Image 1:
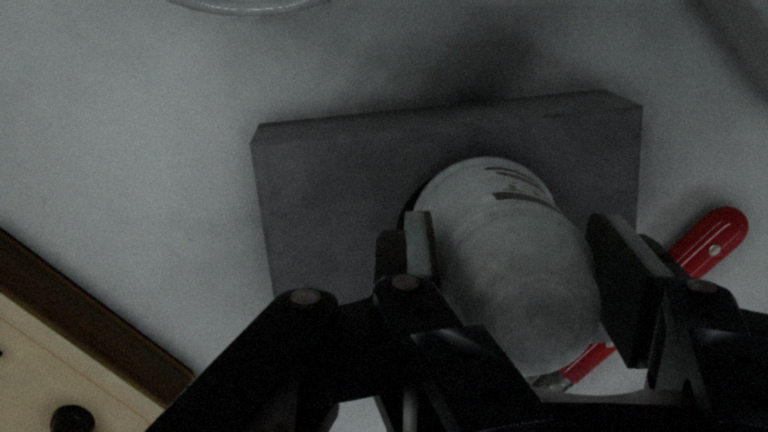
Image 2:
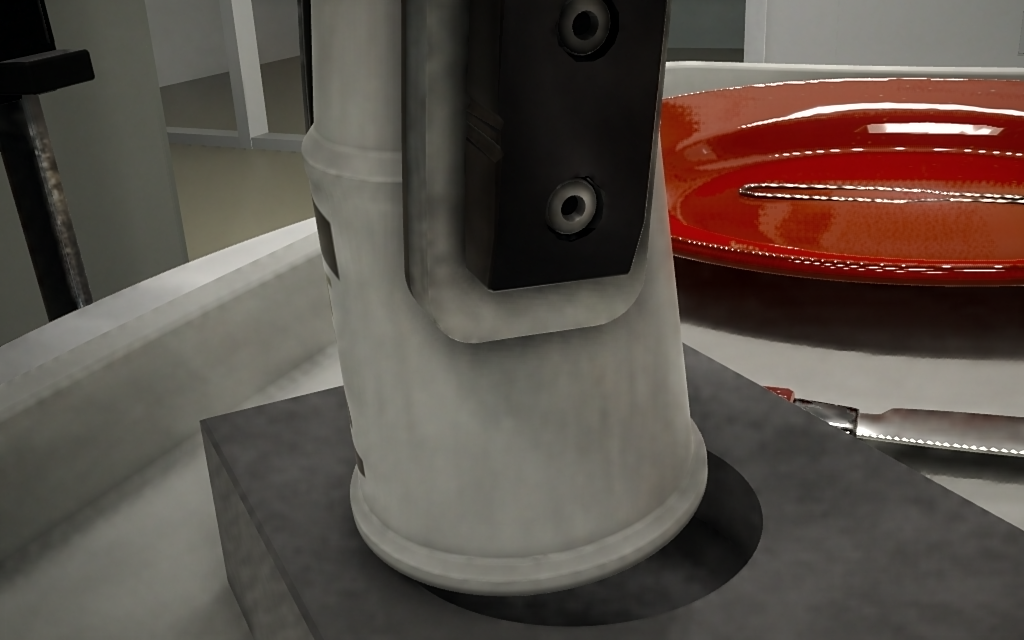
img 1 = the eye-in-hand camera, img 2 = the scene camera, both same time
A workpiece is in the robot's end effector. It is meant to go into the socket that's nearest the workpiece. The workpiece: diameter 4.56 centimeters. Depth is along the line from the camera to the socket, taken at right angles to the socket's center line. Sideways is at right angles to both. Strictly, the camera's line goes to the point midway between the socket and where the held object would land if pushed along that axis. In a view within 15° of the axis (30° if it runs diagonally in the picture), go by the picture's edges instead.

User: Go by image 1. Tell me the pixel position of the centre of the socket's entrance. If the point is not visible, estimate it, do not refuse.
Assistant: [470, 237]
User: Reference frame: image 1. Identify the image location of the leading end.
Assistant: [483, 229]
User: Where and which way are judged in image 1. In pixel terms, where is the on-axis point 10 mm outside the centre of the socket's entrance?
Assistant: [477, 250]
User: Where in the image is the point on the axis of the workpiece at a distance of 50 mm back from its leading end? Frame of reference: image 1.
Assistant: [517, 286]
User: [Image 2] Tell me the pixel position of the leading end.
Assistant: [528, 476]
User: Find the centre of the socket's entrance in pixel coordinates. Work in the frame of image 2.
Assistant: [572, 507]
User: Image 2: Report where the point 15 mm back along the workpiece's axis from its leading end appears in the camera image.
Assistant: [514, 376]
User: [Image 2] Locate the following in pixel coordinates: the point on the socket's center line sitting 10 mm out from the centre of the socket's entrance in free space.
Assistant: [569, 439]
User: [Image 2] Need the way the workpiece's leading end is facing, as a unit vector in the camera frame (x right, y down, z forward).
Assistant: [0.12, 0.88, 0.45]
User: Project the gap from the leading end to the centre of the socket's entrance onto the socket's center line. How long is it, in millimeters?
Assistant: 4 mm
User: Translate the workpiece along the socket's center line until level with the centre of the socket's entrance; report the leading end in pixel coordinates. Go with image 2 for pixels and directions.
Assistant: [529, 505]
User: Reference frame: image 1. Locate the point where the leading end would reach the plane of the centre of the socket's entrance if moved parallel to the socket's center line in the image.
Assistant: [480, 223]
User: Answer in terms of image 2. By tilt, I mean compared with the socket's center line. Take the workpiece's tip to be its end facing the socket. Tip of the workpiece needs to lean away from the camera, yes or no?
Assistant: No
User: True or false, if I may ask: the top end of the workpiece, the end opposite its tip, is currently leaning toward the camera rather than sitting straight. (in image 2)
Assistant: True
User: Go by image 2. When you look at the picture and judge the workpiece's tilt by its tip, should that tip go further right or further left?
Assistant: The tip should go further left.
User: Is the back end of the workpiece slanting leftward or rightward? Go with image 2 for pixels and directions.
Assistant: It slants leftward.
